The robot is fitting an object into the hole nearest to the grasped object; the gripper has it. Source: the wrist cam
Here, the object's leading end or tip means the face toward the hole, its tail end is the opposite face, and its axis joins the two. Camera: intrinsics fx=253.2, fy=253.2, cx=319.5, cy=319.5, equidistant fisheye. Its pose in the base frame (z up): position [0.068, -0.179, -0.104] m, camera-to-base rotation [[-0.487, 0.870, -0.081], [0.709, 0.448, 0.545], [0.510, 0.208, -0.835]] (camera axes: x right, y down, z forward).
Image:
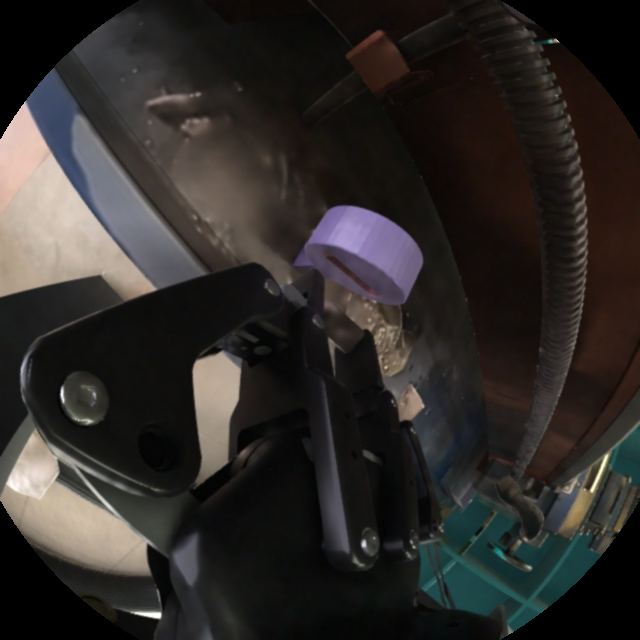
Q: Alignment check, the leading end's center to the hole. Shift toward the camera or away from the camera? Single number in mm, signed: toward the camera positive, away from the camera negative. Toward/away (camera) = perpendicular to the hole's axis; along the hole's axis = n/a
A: -8.5

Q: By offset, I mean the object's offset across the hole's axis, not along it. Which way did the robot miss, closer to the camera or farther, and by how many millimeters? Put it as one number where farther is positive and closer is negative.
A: -8.5 mm

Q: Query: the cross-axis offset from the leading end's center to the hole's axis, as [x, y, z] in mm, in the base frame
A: [0.0, 4.9, -7.0]

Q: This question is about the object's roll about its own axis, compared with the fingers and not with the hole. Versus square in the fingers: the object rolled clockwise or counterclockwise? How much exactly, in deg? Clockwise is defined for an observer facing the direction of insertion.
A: Counterclockwise, 25°

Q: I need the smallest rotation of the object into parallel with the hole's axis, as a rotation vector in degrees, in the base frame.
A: [0, -3, 11]

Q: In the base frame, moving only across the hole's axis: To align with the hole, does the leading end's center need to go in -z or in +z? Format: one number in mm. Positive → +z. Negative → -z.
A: -7.0

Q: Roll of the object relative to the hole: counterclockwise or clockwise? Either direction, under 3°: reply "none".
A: Counterclockwise

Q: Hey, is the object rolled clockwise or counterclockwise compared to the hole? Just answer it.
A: Counterclockwise

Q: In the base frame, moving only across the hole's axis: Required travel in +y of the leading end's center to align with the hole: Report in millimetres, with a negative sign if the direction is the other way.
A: 4.9

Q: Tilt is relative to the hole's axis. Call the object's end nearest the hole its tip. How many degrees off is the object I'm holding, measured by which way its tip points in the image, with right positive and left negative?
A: 11°

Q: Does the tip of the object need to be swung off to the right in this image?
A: No.

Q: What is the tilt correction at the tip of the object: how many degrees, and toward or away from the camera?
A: 4° toward the camera

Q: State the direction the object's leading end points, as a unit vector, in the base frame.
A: [-0.98, 0.20, 0.05]

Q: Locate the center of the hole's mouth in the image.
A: (353, 276)

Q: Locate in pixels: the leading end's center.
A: (336, 308)

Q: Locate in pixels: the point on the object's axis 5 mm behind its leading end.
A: (329, 315)

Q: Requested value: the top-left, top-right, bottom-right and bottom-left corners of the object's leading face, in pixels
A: (308, 281), (366, 332), (361, 332), (306, 284)

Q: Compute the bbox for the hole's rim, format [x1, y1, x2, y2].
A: [323, 256, 380, 295]

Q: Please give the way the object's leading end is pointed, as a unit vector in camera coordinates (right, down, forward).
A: [0.64, -0.75, 0.14]

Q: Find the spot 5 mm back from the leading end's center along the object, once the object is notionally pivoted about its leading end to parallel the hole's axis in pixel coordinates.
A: (331, 316)

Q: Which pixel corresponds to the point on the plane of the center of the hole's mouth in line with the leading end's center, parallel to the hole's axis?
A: (355, 272)

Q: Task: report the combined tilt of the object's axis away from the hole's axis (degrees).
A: 12°
